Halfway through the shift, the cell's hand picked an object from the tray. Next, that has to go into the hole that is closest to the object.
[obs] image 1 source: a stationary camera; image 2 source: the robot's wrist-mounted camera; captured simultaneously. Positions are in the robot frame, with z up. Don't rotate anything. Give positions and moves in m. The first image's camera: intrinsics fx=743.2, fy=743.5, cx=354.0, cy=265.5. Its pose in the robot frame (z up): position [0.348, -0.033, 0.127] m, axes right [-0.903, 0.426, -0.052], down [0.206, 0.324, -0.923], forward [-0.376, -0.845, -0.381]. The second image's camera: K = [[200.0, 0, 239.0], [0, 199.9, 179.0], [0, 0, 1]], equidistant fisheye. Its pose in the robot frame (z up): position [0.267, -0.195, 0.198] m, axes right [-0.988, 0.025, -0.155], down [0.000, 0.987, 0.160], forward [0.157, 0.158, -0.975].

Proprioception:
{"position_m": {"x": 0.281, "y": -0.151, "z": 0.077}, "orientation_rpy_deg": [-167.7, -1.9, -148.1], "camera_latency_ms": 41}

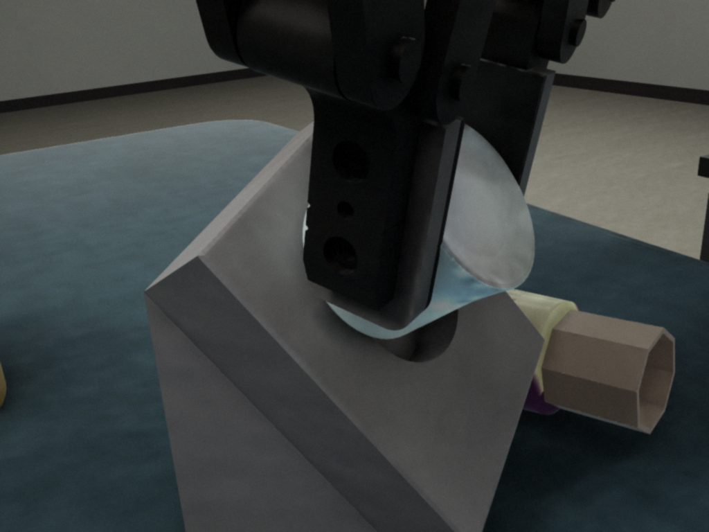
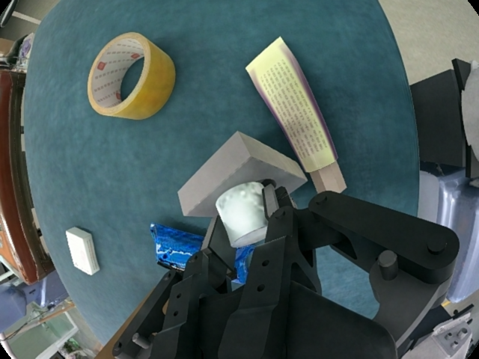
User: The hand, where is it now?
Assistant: {"x": 0.281, "y": -0.151, "z": 0.077}
